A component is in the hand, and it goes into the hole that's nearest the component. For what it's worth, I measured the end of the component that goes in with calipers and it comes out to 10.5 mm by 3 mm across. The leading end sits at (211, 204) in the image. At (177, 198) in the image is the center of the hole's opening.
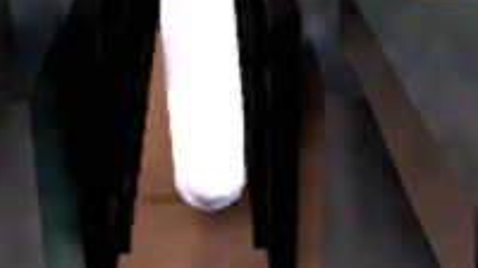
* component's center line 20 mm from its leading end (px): (204, 94)
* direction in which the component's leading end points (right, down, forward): [0.04, 0.84, 0.54]
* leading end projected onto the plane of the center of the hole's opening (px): (212, 213)
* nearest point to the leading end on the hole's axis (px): (177, 189)
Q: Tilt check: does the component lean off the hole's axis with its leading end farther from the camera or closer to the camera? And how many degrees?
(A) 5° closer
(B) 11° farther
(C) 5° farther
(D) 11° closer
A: B
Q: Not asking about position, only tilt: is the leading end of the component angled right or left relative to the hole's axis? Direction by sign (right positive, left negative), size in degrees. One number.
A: 1
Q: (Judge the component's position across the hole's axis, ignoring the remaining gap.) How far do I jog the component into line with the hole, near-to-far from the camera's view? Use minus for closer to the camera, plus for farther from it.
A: +6 mm
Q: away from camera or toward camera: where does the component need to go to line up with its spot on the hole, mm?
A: away from camera, 6 mm
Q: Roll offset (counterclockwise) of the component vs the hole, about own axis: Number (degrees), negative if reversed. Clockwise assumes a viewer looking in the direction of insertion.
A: 2
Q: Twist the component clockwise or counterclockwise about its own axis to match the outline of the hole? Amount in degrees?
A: 2° clockwise
